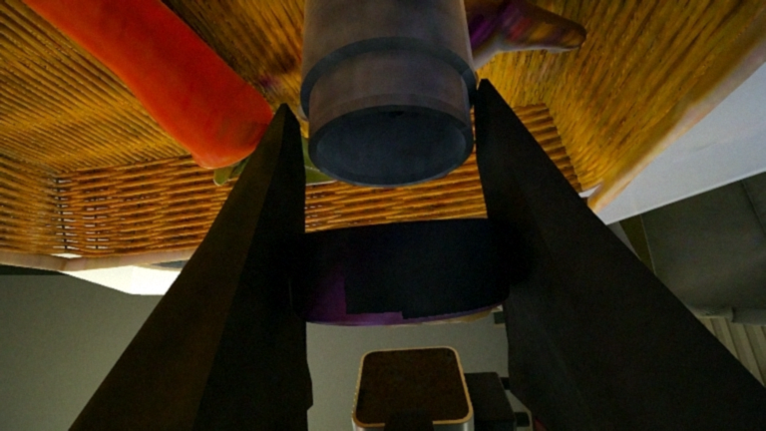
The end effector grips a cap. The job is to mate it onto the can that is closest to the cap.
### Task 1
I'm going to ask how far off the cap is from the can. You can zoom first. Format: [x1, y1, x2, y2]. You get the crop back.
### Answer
[230, 80, 520, 370]
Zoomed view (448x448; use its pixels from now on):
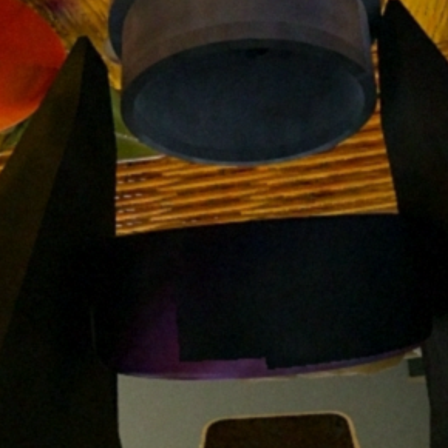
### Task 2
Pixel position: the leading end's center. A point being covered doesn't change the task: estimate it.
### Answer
(252,232)
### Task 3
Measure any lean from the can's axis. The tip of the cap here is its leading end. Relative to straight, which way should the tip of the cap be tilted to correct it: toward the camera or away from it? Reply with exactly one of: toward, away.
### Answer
away
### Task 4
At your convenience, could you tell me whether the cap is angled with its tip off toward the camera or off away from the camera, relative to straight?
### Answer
Toward
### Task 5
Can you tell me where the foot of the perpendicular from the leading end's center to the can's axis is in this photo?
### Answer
(254,225)
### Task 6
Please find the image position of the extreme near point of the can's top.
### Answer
(244,37)
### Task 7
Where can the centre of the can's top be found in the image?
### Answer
(248,116)
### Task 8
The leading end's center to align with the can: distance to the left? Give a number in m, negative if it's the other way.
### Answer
-0.0003
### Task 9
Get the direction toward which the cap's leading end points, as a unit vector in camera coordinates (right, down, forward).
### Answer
[-0.08, -0.99, 0.10]
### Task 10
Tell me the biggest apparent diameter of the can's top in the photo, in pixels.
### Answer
260
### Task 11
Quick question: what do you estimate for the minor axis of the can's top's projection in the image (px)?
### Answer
127
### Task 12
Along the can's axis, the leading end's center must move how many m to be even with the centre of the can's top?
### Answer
0.0182 m
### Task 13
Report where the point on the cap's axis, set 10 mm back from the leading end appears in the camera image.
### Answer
(258,297)
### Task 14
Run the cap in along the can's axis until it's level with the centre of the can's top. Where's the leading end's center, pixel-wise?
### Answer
(247,127)
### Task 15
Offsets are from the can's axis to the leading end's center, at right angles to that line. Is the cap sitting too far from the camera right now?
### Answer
Yes
